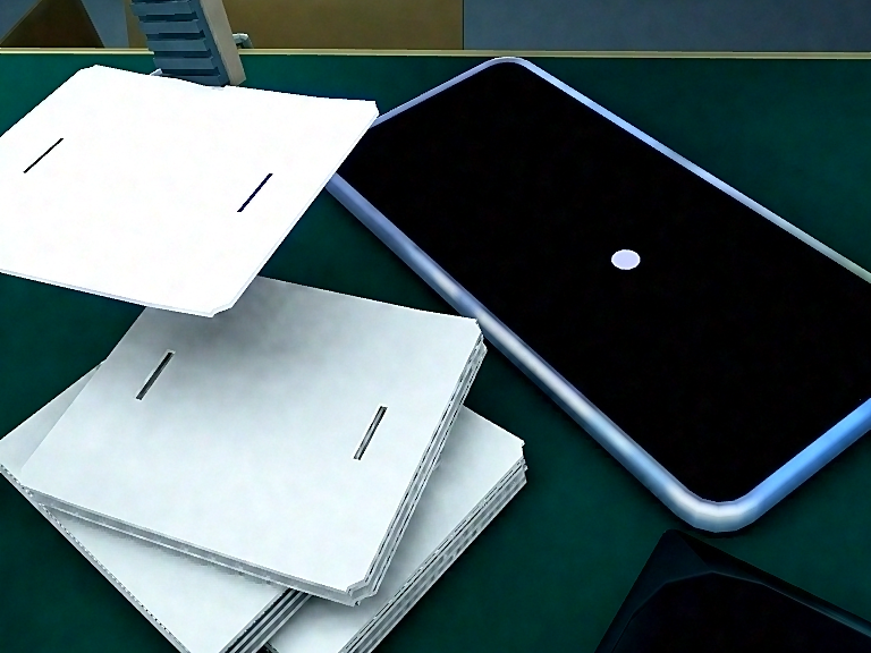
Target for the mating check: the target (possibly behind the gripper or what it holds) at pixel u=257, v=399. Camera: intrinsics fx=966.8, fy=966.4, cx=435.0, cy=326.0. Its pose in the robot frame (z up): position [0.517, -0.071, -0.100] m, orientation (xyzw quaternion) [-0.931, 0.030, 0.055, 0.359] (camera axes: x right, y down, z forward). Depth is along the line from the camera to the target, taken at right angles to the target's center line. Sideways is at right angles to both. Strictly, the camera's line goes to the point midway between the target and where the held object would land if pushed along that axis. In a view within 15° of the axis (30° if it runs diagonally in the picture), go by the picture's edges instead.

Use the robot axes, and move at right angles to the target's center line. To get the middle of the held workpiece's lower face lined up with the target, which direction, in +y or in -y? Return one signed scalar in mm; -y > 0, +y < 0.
31.0

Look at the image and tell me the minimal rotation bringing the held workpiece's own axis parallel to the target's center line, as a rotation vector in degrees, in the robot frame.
[3, -1, 0]

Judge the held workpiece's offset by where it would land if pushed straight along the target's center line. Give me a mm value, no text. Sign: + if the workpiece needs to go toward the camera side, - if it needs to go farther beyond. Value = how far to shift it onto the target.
35.1

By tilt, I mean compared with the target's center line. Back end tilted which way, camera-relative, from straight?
Away from the camera.

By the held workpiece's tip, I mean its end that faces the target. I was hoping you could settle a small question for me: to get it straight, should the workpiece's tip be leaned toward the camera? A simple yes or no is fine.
No

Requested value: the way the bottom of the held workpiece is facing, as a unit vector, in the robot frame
[-0.02, -0.06, -1.00]

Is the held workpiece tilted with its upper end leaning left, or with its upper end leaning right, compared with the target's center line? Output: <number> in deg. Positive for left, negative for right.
-2

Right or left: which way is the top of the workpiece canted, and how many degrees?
Right, 2 degrees
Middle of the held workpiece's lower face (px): [146, 175]
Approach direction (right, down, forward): [0.12, 0.67, 0.74]
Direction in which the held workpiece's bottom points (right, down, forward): [0.10, 0.71, 0.70]

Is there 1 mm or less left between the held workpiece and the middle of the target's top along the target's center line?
No
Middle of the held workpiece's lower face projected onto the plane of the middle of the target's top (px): [200, 299]
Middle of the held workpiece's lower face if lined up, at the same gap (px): [204, 275]
